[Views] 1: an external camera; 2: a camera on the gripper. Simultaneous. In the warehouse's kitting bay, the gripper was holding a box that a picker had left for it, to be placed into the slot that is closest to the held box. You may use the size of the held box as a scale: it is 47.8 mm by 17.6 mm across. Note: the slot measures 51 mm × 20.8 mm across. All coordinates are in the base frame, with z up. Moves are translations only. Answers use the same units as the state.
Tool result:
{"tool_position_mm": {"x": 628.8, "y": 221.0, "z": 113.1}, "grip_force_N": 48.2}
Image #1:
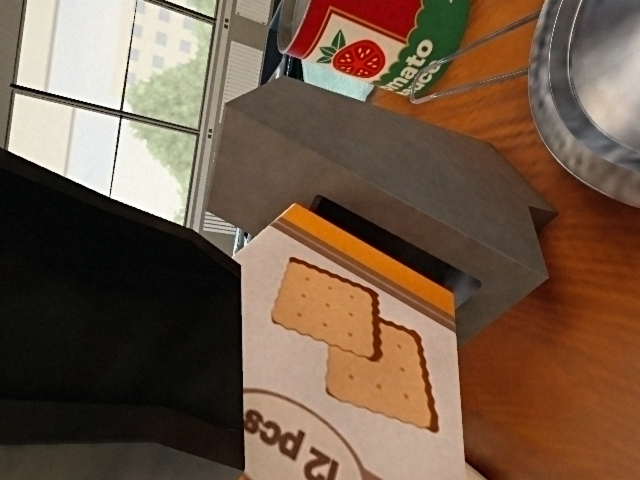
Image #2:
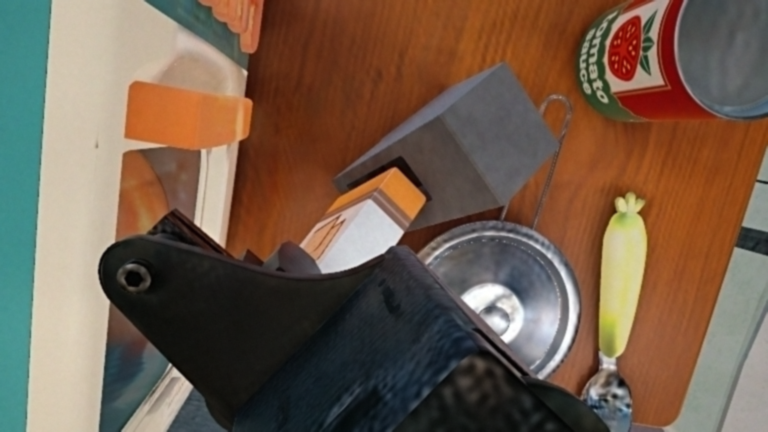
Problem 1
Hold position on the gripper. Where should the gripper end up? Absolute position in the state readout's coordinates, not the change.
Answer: {"x": 628.8, "y": 221.0, "z": 113.1}
